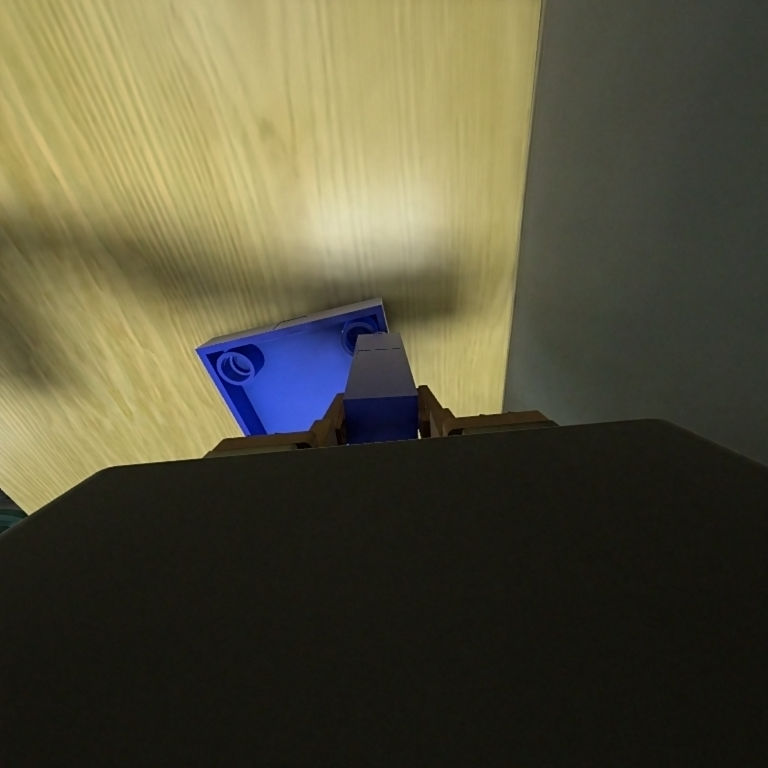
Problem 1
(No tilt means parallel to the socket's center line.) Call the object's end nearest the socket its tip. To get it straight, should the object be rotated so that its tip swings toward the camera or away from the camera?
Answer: Toward the camera
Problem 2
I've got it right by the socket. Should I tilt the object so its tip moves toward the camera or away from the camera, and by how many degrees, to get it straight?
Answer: Tip toward the camera, 3°
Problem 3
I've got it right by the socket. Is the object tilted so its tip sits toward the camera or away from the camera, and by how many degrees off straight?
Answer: Tip away from the camera, 3°
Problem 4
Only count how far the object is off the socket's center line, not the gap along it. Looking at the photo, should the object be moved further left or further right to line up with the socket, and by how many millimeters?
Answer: Further left, 16.5 mm
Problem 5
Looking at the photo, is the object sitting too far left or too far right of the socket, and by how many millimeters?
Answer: Too far right, 16.5 mm
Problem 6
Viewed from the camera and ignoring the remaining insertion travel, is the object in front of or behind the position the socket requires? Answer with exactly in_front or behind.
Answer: in_front
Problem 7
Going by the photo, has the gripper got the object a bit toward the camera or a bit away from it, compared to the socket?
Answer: A bit toward the camera, 1.9 mm.
